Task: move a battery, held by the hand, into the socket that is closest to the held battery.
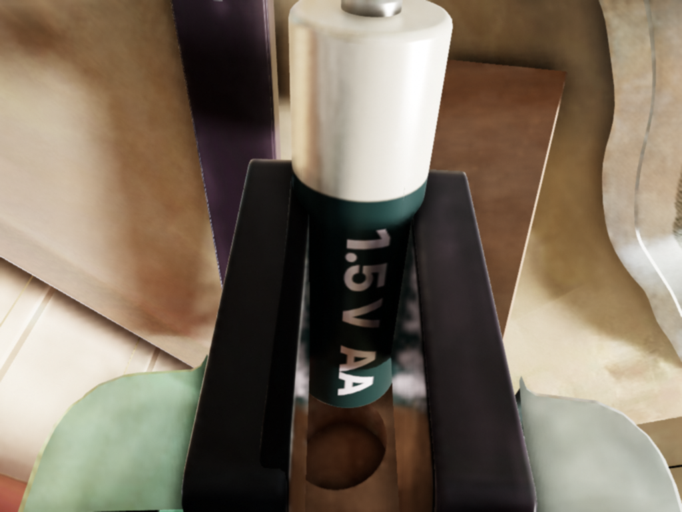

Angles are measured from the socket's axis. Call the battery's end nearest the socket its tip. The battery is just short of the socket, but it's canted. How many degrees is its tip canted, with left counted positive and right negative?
+9°
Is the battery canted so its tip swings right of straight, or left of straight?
Left
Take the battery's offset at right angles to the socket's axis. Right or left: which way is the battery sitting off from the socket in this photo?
right
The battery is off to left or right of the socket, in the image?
Right
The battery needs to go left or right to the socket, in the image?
Left
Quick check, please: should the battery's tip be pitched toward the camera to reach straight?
No
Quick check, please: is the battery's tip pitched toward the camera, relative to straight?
Yes
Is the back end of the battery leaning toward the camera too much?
No
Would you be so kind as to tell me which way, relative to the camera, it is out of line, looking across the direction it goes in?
Away from the camera
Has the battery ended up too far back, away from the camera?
Yes
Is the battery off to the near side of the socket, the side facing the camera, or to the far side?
far
